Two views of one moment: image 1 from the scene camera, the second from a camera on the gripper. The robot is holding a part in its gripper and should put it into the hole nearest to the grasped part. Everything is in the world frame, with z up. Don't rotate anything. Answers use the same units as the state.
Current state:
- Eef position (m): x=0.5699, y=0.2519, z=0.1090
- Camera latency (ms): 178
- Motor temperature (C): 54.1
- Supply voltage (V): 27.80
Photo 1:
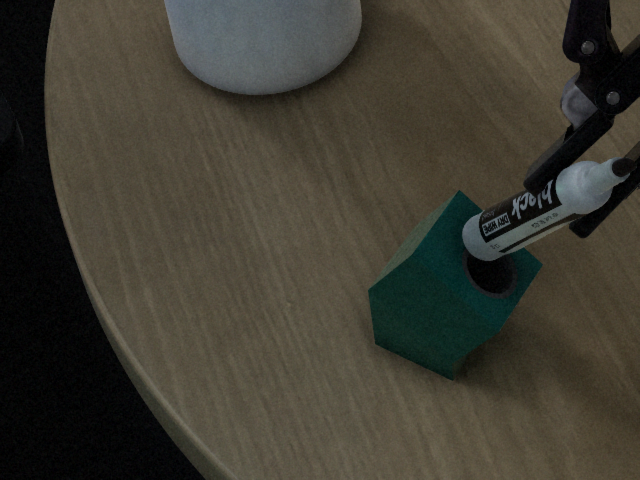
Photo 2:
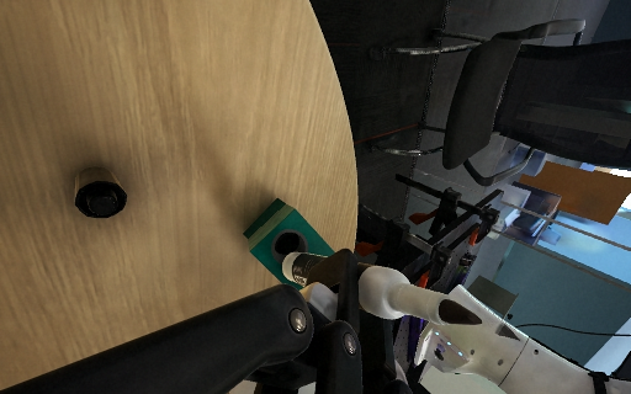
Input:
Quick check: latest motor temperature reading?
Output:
54.1 C
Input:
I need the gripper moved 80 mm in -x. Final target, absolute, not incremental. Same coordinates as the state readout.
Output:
x=0.4899, y=0.2519, z=0.1090
